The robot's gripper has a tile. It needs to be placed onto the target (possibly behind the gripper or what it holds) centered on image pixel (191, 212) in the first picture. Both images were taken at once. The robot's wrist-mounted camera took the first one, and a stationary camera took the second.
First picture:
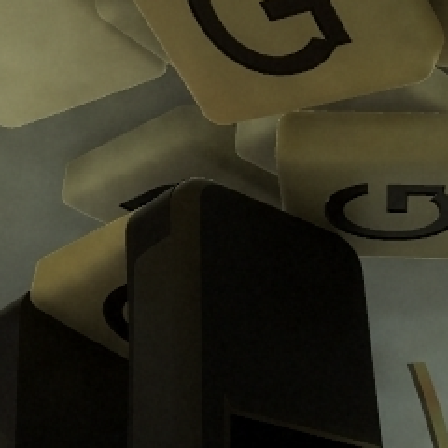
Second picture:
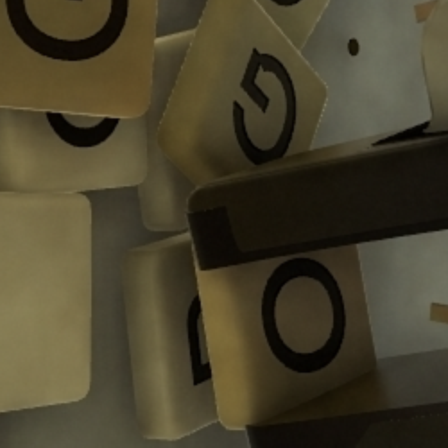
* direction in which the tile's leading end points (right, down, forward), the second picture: [-0.73, 0.19, 0.66]
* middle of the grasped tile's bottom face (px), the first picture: (177, 276)
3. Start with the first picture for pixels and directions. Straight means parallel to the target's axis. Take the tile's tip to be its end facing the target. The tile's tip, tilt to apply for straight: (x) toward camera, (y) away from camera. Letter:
x
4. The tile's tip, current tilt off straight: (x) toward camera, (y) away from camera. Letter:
y
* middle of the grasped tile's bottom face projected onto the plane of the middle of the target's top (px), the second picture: (205, 314)
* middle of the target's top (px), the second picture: (220, 326)
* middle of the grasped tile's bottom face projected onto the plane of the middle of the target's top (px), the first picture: (186, 197)
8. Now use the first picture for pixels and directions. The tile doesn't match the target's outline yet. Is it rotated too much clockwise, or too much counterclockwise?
It's rotated too much clockwise.
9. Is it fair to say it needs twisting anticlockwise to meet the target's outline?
Yes
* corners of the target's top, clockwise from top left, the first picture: (52, 203), (185, 140), (330, 220), (196, 272)
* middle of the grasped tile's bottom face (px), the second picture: (271, 316)
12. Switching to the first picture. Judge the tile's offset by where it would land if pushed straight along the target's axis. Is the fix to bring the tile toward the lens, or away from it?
Away from the lens, 3 mm.
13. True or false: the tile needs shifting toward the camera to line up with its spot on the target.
False
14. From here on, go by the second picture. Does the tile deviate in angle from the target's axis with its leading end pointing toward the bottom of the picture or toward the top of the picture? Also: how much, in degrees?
6° down
